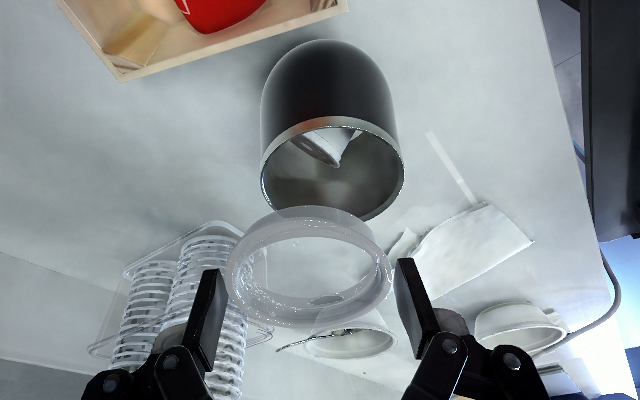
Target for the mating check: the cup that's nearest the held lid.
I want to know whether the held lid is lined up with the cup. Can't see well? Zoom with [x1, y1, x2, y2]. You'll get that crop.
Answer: [190, 60, 470, 340]
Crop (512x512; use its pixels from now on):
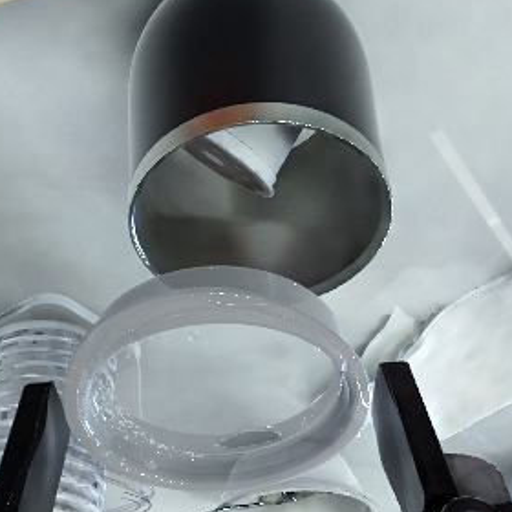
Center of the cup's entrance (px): [260, 229]
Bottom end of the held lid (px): [219, 362]
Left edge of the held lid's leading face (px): [90, 369]
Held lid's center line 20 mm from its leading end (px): [220, 423]
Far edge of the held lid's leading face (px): [226, 436]
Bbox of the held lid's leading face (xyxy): [88, 264, 344, 435]
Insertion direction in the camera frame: [-0.03, -0.74, 0.67]
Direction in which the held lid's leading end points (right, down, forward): [-0.04, -0.64, 0.77]
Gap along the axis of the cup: 35 mm
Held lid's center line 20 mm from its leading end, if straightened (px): [220, 429]
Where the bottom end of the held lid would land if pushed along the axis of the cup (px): [217, 267]
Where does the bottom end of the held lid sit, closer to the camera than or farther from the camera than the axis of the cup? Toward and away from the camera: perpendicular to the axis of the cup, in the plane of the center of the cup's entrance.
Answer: Farther
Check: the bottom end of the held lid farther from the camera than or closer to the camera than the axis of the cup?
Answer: Farther
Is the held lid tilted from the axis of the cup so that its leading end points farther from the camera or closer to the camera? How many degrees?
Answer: Farther, 8 degrees
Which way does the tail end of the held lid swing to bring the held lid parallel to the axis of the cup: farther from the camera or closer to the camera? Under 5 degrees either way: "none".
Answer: Farther
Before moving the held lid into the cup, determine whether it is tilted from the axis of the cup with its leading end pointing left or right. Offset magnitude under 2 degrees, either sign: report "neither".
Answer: neither
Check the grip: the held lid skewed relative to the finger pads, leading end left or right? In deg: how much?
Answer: 0 degrees
